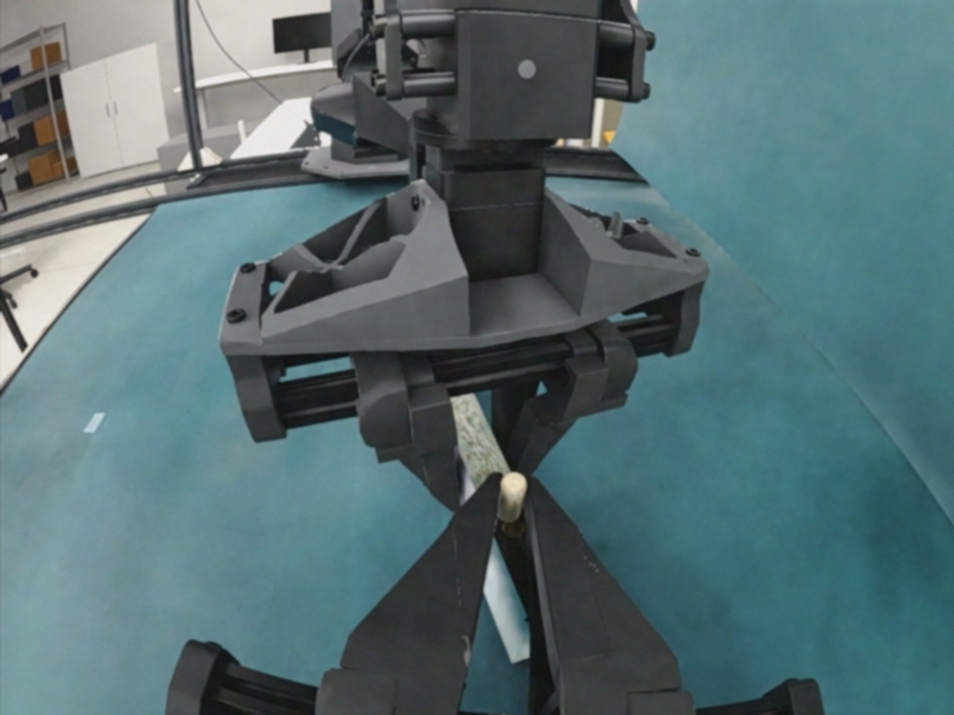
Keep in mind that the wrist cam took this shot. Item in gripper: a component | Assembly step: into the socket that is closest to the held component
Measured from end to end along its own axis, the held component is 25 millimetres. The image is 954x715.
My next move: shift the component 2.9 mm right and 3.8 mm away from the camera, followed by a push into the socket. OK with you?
Not yet. That move goes the wrong way. Swing the component's top 7.0° away from the camera, pivoting on its leading end. Shift the component 2.9 mm right and 3.8 mm towards the camera. Then push it straight in.
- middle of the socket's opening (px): (513, 526)
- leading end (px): (507, 514)
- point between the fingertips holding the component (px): (515, 483)
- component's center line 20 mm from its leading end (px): (513, 487)
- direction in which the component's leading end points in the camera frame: [-0.03, 0.69, 0.72]
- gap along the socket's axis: 1.5 mm
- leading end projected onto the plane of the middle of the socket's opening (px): (507, 516)
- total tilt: 7.1°
